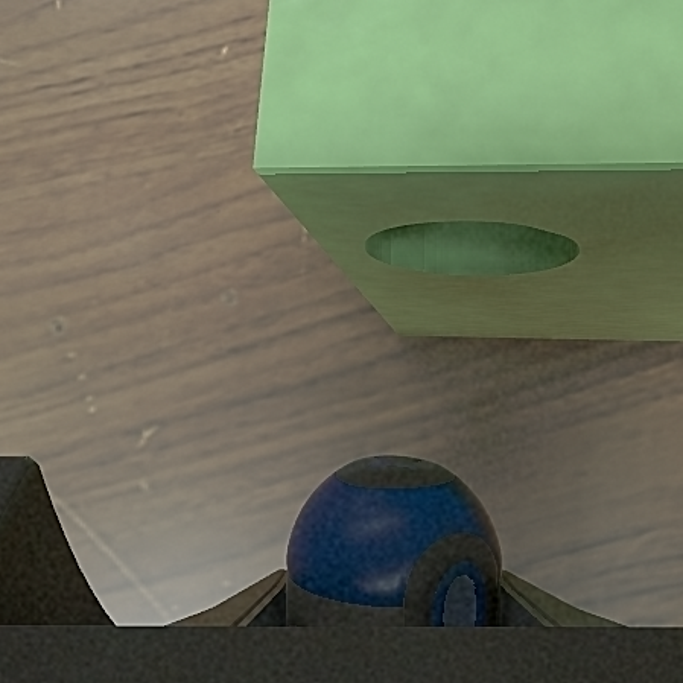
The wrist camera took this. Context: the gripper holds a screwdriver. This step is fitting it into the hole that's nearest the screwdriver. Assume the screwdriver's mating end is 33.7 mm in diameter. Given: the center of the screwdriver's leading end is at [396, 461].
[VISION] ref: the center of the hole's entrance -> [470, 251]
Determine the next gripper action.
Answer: Tilt the screwdriver's rear end 14.2° toward the camera, pivoting on its leading end. Move the screwdriver 11.1 mm right and 3.6 mm toward the camera. Then guide it straight in.
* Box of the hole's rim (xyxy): [364, 221, 579, 275]
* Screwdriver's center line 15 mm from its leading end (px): [394, 558]
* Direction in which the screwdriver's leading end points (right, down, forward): [0.03, -1.00, 0.09]
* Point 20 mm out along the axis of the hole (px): [468, 373]
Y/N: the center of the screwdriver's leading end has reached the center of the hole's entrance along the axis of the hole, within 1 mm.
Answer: No
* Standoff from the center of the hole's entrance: 33.7 mm
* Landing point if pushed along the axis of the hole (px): [404, 254]
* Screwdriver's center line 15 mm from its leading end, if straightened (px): [392, 563]
